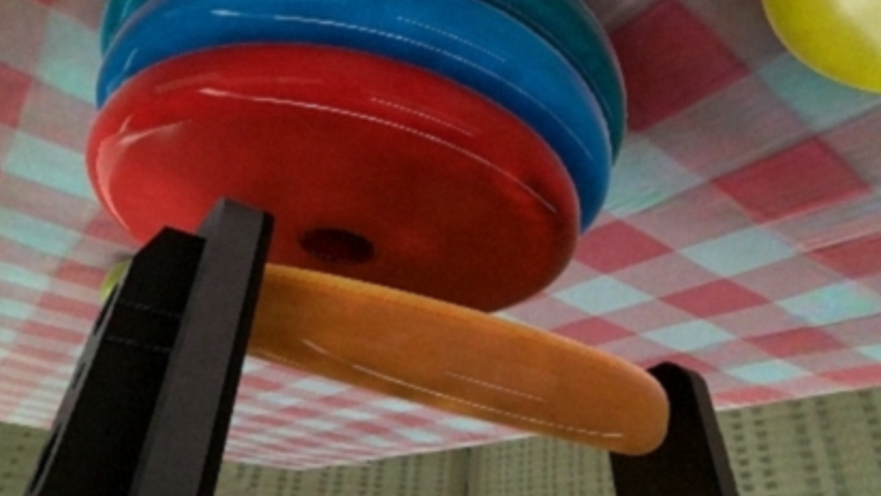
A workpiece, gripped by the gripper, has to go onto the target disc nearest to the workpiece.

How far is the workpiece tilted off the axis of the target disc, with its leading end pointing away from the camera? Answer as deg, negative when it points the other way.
-14
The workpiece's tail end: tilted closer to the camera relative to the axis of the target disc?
No
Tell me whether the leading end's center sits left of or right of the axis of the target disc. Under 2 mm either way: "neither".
Right
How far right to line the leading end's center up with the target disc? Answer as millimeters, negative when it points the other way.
-21.2
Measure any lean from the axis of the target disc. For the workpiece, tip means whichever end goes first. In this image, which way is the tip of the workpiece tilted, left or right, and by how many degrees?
Right, 7 degrees
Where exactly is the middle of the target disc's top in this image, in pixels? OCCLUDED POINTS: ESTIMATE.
[338, 246]
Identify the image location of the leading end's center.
[434, 325]
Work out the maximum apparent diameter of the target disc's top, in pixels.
487 px
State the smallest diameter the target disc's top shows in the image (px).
208 px
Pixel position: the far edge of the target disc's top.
[338, 320]
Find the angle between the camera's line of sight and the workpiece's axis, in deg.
85°
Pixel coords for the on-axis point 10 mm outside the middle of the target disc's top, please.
[328, 293]
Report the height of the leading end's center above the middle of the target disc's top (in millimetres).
14.0 mm
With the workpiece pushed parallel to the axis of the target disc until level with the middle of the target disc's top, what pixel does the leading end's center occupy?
[442, 258]
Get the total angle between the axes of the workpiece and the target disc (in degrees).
16°
